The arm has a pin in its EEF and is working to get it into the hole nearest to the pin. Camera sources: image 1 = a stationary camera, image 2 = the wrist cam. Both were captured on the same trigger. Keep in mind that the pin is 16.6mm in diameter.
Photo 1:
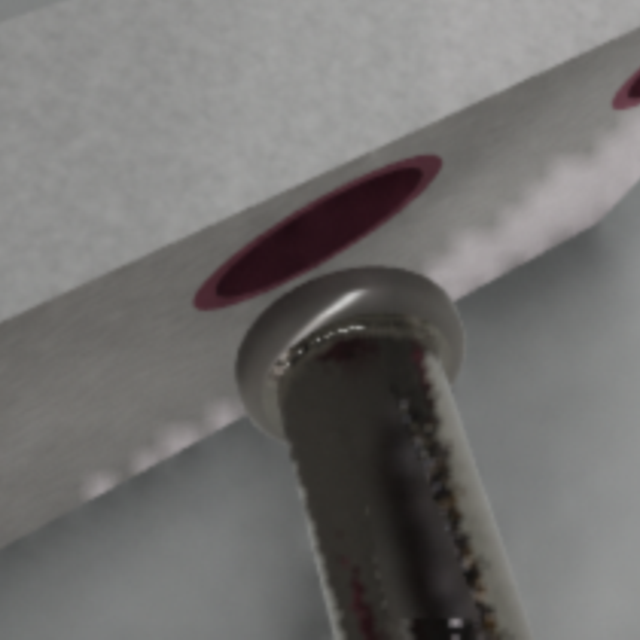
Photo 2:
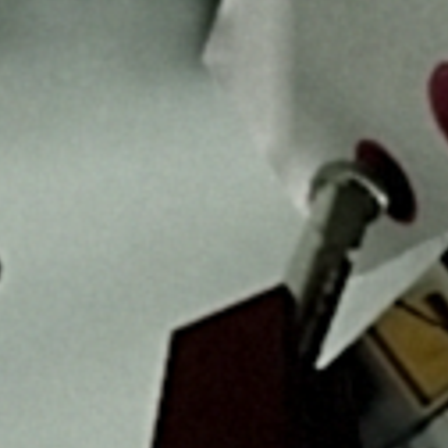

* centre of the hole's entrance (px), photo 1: (321, 232)
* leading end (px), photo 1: (348, 343)
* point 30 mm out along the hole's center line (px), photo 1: (534, 573)
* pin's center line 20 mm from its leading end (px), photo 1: (409, 553)
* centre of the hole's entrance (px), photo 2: (384, 182)
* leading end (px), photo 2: (351, 188)
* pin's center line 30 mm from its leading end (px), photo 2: (306, 299)
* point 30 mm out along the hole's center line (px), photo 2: (269, 254)
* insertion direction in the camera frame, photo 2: [0.81, -0.49, 0.34]
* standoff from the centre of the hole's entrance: 8.0 mm
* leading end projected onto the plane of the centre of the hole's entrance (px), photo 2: (381, 169)
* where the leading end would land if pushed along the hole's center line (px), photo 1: (293, 254)
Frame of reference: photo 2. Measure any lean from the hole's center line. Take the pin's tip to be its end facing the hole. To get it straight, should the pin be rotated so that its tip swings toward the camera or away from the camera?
Toward the camera
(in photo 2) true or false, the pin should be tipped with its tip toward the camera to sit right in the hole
true
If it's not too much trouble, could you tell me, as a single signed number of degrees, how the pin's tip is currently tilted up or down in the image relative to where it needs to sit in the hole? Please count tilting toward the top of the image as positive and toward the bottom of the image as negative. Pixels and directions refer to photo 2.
+25°
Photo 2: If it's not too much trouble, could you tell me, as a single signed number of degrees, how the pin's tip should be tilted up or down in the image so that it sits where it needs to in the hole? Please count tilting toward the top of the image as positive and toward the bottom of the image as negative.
-25°
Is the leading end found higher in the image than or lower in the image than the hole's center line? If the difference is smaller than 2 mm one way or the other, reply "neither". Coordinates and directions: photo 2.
higher
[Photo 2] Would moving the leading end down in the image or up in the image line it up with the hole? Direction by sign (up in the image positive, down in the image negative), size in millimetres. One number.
-2.6
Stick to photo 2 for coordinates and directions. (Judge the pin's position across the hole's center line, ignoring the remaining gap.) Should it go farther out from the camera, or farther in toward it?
Farther out from the camera, 1.6 mm.
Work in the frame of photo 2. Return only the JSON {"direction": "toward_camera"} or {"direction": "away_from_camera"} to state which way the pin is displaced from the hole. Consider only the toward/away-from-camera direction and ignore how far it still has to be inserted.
{"direction": "toward_camera"}
